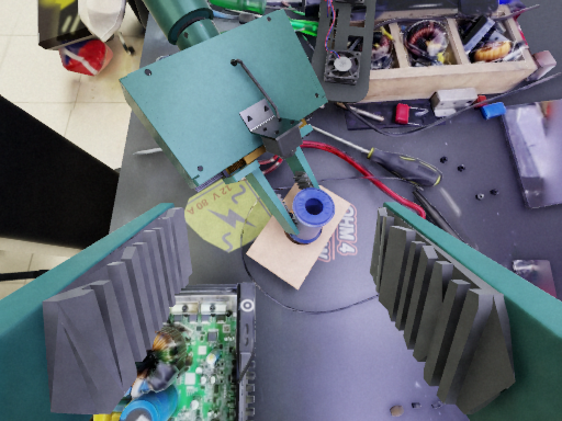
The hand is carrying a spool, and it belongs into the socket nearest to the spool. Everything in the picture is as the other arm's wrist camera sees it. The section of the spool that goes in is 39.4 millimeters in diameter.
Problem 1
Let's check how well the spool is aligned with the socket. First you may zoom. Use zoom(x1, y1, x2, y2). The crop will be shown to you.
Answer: zoom(250, 210, 360, 320)
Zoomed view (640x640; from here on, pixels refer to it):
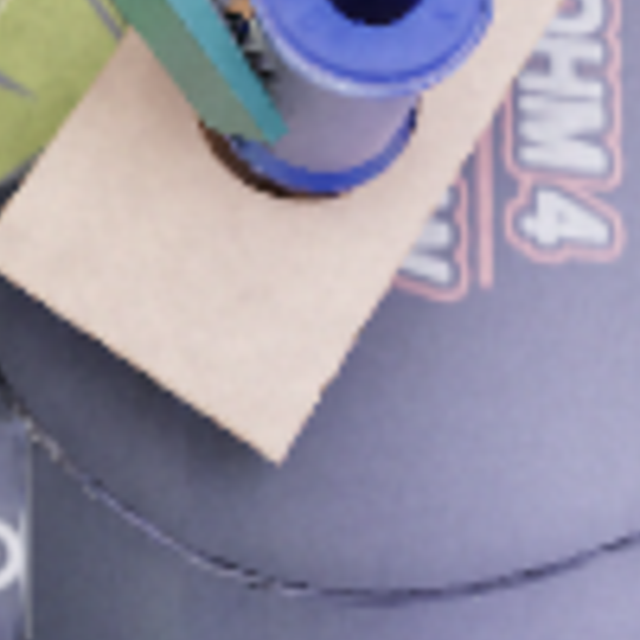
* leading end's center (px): (315, 94)
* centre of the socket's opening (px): (303, 89)
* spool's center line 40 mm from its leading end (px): (358, 10)
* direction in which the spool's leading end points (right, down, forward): [-0.09, 0.41, 0.91]
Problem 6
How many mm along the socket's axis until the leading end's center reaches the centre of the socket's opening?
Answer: Can't tell exactly from nearly end-on: about 0 to 30 mm. A side view would help.
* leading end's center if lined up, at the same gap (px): (305, 85)
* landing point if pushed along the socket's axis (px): (313, 99)
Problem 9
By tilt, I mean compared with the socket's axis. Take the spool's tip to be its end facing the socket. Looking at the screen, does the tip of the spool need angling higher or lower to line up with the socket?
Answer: Higher
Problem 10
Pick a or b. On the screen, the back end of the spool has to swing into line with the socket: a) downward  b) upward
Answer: a
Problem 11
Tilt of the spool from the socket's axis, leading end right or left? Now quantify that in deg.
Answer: left, 5 degrees
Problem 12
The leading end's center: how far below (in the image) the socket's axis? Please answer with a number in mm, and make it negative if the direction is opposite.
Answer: +1.8
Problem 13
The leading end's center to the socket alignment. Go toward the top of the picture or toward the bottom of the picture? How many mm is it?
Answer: up, 1.8 mm
